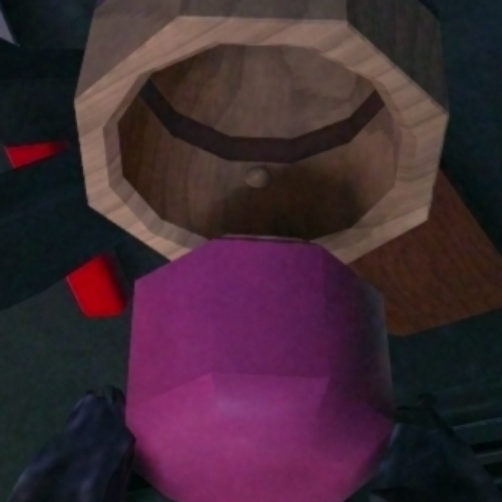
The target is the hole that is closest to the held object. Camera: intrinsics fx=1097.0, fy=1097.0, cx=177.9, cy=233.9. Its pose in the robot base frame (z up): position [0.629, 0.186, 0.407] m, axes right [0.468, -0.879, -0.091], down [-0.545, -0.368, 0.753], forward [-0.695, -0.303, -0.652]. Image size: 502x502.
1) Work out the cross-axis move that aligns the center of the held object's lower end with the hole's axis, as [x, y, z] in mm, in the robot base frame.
[6.2, 3.8, 0.0]
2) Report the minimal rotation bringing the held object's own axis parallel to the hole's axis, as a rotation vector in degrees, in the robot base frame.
[-4, 0, 0]
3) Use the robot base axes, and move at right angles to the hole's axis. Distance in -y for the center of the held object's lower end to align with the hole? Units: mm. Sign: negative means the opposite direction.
-4
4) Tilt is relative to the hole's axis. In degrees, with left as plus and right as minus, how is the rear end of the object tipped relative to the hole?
-3°
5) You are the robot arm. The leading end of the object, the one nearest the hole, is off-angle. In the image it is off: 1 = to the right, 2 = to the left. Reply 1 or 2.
2
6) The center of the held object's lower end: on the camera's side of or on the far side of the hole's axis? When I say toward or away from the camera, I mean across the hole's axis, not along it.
far side
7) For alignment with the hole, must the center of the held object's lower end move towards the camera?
yes
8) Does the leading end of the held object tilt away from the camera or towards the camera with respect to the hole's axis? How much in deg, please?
towards, 2 degrees
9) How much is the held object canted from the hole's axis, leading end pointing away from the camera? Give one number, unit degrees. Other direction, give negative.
-2
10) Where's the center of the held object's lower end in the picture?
(253, 284)
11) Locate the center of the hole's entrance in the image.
(258, 161)
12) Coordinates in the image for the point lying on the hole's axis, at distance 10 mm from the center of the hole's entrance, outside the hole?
(254, 225)
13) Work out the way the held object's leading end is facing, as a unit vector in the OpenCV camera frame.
[0.03, -0.78, 0.63]
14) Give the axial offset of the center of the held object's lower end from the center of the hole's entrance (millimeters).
13 mm
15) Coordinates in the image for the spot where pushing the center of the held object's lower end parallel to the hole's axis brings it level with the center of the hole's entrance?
(258, 203)
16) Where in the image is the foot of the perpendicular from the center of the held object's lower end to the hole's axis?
(253, 243)
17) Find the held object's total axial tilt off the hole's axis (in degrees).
4 degrees
